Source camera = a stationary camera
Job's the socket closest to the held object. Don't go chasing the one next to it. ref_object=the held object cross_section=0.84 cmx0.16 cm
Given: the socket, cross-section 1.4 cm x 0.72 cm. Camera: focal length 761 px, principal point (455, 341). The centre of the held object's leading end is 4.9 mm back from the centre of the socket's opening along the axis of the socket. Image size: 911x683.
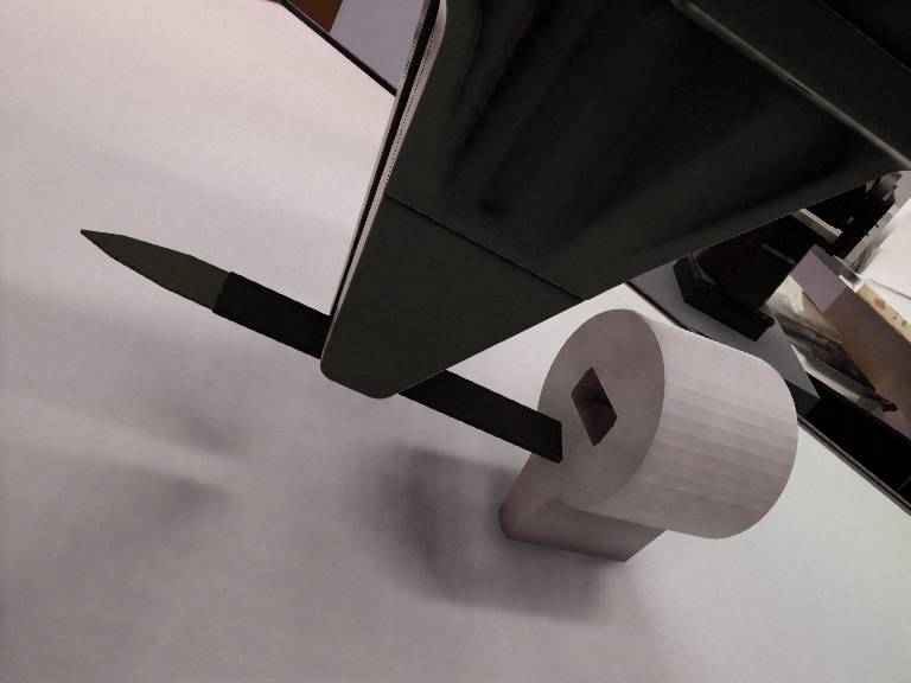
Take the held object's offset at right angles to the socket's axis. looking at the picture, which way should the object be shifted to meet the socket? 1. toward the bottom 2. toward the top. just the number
2
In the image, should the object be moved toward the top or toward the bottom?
Top
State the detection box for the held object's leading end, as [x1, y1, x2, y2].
[557, 421, 564, 465]
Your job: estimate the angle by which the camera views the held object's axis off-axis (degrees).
62°
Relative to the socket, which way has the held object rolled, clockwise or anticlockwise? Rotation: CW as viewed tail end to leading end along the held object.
clockwise
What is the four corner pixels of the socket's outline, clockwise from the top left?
(591, 364), (618, 419), (594, 448), (569, 393)
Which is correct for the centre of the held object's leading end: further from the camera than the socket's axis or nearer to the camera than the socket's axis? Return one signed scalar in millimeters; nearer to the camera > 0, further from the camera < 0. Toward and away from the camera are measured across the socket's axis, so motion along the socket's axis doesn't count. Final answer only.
0.7
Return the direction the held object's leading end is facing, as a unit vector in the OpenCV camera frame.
[0.86, 0.41, 0.30]
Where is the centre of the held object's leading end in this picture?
(560, 443)
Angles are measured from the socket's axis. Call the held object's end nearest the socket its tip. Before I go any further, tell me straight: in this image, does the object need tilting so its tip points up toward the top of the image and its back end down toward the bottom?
Yes
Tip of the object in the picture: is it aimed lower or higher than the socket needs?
lower
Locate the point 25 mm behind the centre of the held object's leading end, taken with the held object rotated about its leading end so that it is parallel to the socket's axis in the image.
(430, 407)
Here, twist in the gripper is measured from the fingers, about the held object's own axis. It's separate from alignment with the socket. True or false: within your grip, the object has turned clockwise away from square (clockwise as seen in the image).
True
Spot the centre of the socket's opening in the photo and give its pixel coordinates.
(592, 405)
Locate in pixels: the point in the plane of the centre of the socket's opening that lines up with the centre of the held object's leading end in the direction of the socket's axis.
(583, 449)
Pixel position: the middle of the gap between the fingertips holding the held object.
(358, 367)
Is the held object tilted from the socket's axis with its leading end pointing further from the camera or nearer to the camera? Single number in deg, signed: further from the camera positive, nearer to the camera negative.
-6
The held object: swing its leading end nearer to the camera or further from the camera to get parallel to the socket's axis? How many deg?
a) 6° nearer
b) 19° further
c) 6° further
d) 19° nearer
c
